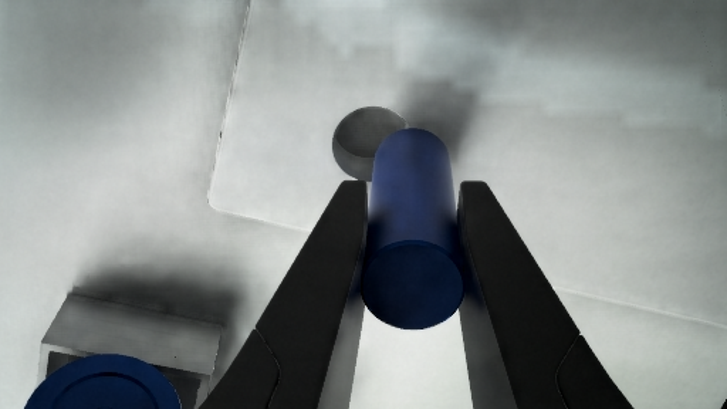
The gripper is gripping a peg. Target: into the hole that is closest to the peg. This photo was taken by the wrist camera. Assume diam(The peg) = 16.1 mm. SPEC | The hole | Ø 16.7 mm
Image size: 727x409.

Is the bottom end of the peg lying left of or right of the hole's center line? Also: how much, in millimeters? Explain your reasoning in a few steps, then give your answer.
Leading end at [412, 163], hole at [372, 145]
Gap along the axis ≈ 1.9 mm
Pushed straight in, it lands at [411, 160]
Its miss has a component of 34.2 px right
Scale that way ≈ 4.72 px/mm
Offset = 34.2 / 4.72 = 7.2 mm
So: 7.2 mm right
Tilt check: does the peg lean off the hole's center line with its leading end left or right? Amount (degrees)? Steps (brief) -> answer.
Leading end at [412, 163]
30 mm back along its center line: [412, 229]
If it were straight, that would be at [431, 229]
The difference has a component of 18.4 px left
At about 5.74 px/mm, that's 18.4 / 5.74 = 3.2 mm
Its rear end leans asin(3.2 / 30) = 6° that way, so its leading end points right
So: 6° right
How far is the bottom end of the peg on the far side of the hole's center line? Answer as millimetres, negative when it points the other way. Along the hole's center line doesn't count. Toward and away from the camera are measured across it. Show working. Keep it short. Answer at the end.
Leading end at [412, 163], hole at [372, 145]
Gap along the axis ≈ 1.9 mm
Pushed straight in, it lands at [411, 160]
Its miss has a component of 23.4 px away from the camera
Scale that way ≈ 4.37 px/mm
Offset = 23.4 / 4.37 = 5.4 mm
So: +5.4
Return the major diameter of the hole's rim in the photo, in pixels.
80
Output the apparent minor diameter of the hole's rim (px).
74
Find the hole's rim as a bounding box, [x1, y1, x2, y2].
[332, 107, 412, 181]
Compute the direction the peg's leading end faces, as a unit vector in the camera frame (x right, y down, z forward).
[0.06, -0.44, 0.90]
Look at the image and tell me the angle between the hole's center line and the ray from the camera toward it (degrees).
21
